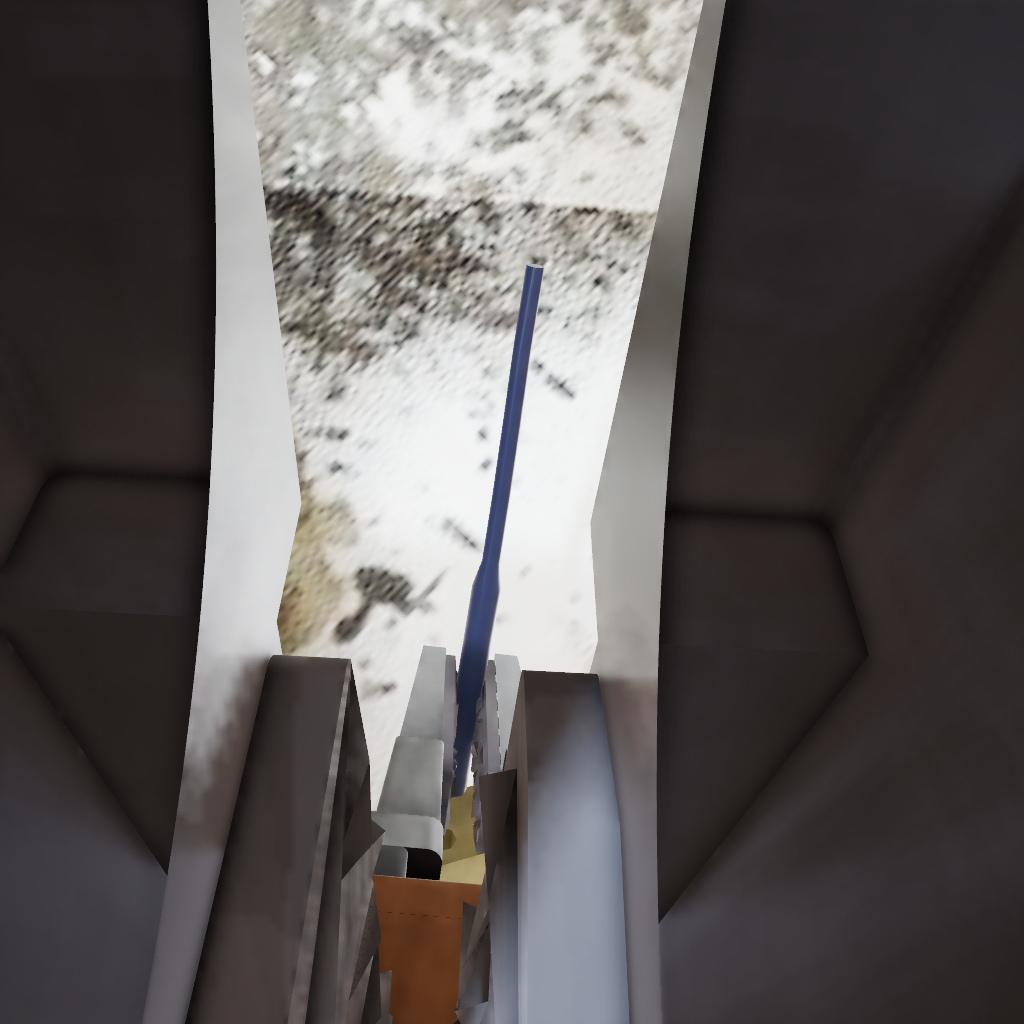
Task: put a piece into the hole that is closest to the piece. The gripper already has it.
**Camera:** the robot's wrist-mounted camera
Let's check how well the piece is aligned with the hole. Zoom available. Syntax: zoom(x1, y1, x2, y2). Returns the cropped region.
zoom(350, 690, 590, 930)
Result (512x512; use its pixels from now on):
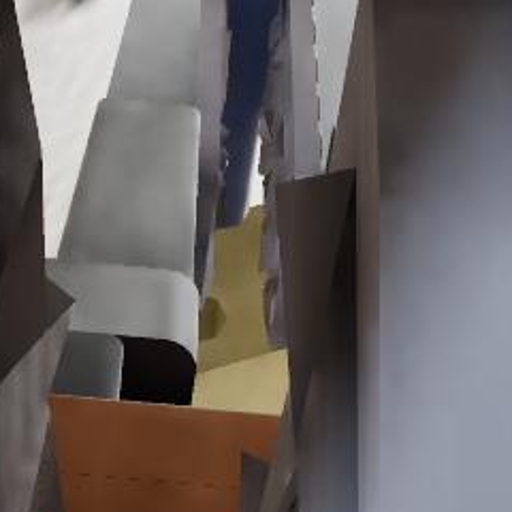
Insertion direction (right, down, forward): [-0.06, 0.90, 0.44]
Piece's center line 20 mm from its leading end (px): [248, 33]
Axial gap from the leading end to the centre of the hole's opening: 9 mm
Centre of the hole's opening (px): [191, 317]
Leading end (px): [220, 209]
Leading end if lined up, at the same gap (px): [194, 240]

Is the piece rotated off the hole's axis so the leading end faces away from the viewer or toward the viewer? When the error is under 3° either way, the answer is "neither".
neither

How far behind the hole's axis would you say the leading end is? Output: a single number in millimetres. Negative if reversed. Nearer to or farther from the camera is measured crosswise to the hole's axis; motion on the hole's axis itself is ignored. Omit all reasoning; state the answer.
4

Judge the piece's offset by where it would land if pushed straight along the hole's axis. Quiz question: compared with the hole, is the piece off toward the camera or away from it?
Away from it
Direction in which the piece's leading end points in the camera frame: [-0.15, 0.89, 0.42]
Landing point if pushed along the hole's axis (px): [216, 286]
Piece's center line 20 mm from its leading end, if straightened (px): [228, 33]
